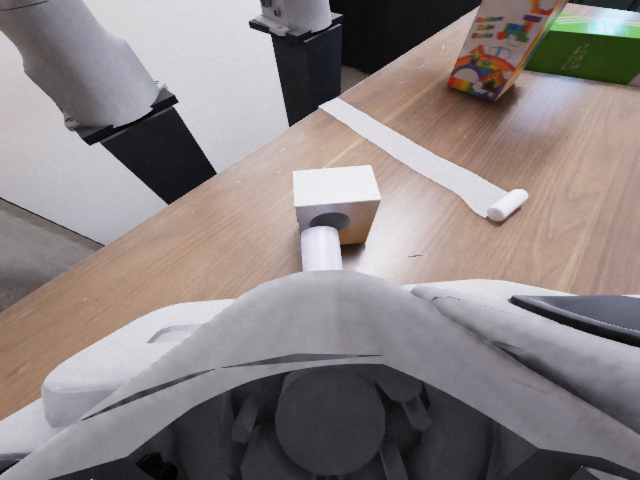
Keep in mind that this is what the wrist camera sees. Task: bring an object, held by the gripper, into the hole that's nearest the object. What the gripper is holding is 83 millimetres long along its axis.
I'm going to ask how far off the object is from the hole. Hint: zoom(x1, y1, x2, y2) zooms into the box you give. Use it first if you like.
zoom(280, 190, 380, 290)
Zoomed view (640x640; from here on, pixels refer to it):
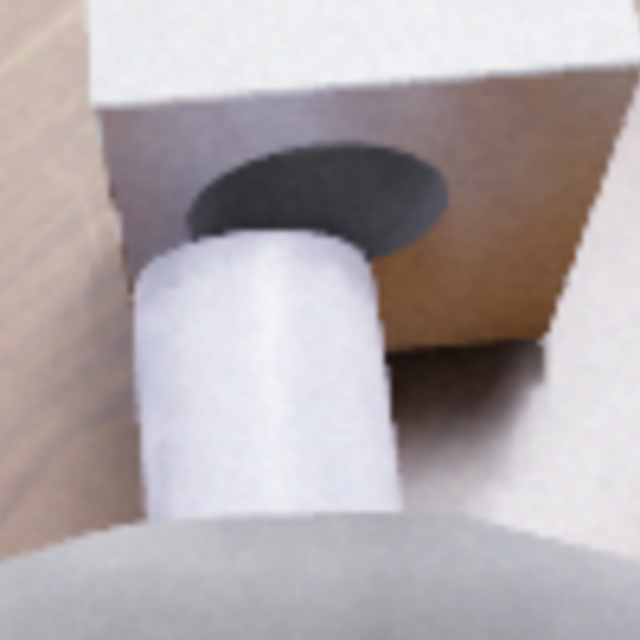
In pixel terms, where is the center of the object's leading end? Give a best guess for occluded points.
[251, 276]
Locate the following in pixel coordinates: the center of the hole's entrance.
[318, 213]
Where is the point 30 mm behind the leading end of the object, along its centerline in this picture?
[269, 469]
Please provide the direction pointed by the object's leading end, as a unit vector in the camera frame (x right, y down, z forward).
[-0.09, -0.90, 0.42]
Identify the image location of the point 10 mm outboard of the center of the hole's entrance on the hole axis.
[326, 272]
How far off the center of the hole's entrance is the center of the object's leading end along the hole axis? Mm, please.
4.2 mm
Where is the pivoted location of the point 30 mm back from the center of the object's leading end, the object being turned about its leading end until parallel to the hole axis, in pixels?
[270, 463]
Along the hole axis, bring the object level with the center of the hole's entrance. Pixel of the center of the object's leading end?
[249, 252]
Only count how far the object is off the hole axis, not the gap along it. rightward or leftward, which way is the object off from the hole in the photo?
leftward
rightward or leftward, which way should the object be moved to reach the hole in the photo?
rightward
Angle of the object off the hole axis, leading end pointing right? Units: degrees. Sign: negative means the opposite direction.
1
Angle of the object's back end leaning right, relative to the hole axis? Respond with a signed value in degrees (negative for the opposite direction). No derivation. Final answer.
-1
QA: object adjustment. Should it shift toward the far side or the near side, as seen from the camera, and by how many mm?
Near side, 8.3 mm
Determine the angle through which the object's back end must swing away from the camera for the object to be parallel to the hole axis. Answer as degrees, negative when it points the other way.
-5
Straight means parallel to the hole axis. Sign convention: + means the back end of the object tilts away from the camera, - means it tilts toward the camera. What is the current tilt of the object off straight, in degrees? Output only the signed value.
+5
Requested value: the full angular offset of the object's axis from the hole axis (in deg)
5°
